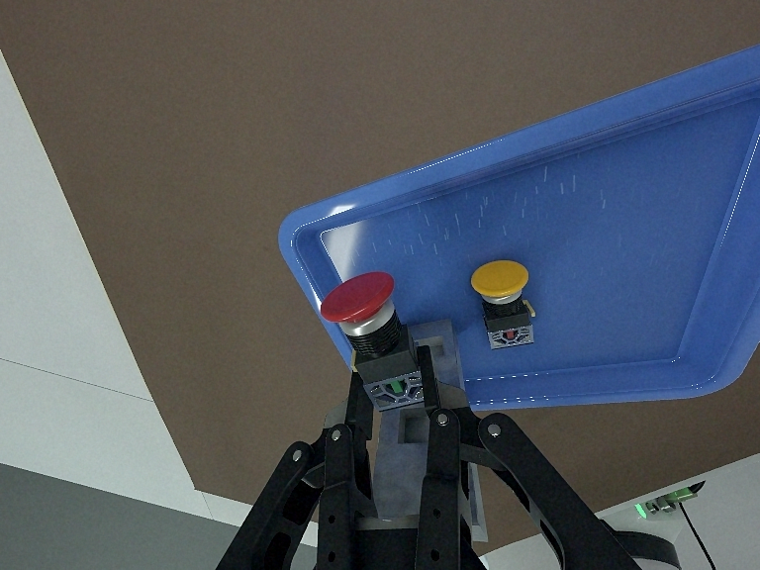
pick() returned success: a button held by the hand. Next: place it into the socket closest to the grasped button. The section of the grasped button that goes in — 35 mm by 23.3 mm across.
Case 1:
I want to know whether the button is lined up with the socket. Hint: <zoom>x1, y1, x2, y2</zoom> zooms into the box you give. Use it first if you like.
<zoom>270, 250, 540, 520</zoom>
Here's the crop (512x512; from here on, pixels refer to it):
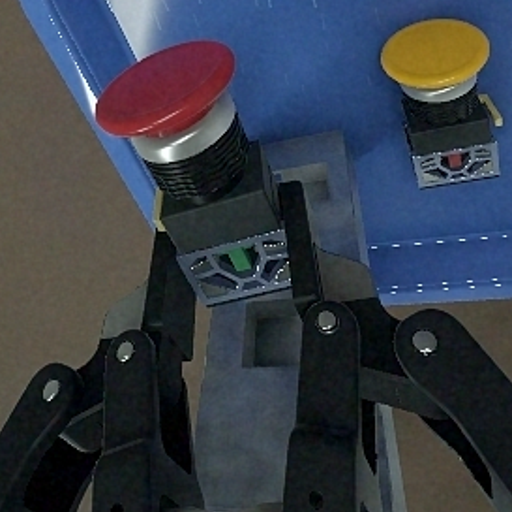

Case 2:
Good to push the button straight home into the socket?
Not yet. Swing the button's rear end 3 degrees toward the camera, pivoting on its leading end. Roll it 8 degrees clockwise, as seen from its rear end. Move the button 2.8 mm toward the camera. Then push it straight in.

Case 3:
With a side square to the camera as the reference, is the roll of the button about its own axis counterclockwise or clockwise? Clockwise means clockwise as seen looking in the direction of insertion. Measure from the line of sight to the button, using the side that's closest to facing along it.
Clockwise
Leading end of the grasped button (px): [257, 268]
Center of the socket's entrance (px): [291, 330]
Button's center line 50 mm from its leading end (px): [199, 153]
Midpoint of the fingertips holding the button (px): [237, 211]
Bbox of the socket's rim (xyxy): [241, 293, 344, 368]
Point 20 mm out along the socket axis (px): [273, 297]
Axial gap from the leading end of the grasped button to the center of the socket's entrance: 33.1 mm
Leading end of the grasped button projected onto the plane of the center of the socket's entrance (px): [287, 323]
